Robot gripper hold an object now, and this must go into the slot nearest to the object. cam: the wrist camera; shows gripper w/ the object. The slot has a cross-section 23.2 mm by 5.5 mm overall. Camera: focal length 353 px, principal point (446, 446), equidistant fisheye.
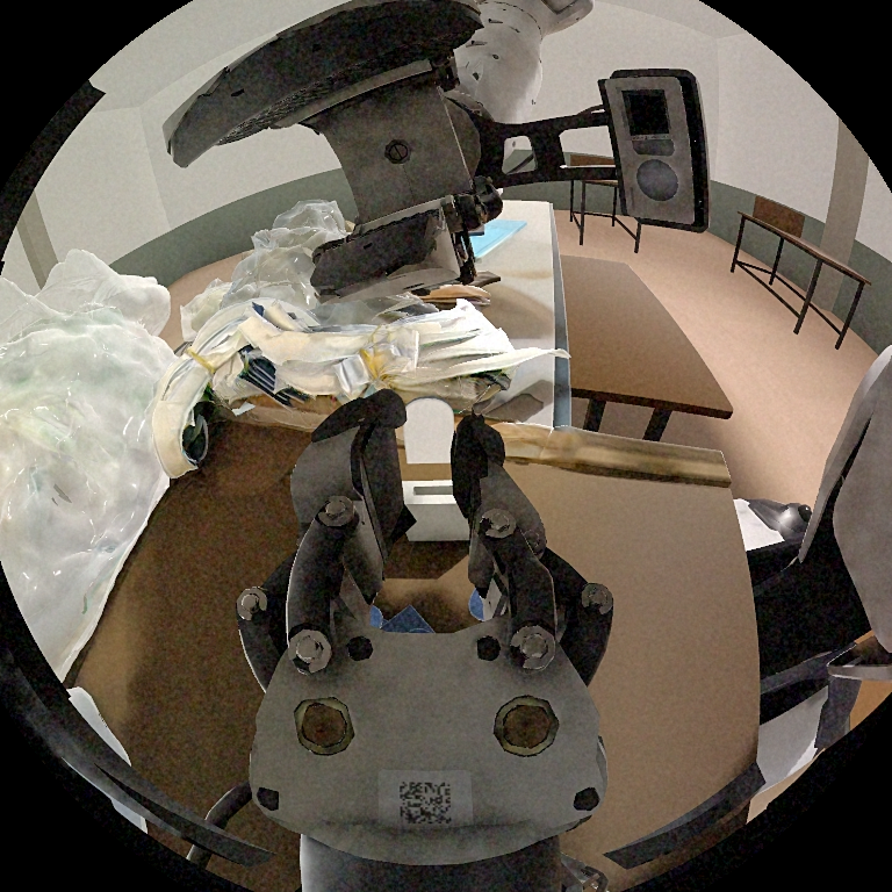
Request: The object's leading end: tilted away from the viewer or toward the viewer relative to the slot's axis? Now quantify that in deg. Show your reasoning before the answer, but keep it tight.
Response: If it were straight, the object would be seen about 42° from end-on
It's seen about 35° from end-on
Its top leans 42 - 35 = 7° toward the viewer, so its leading end points away from the viewer
Answer: 7° away
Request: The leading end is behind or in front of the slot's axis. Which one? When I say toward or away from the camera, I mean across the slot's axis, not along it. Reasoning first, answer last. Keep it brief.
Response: Leading end at (430, 461), slot at (436, 490)
Gap along the axis ≈ 27.9 mm
Pushed straight in, it lands at (437, 500)
Its miss has a component of 9.8 px toward the viewer
Scale that way ≈ 1.68 px/mm
Offset = 9.8 / 1.68 = 5.8 mm
Answer: in front
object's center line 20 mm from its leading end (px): (429, 430)
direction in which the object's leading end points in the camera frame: [-0.01, 0.61, 0.79]
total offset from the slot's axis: 5.8 mm
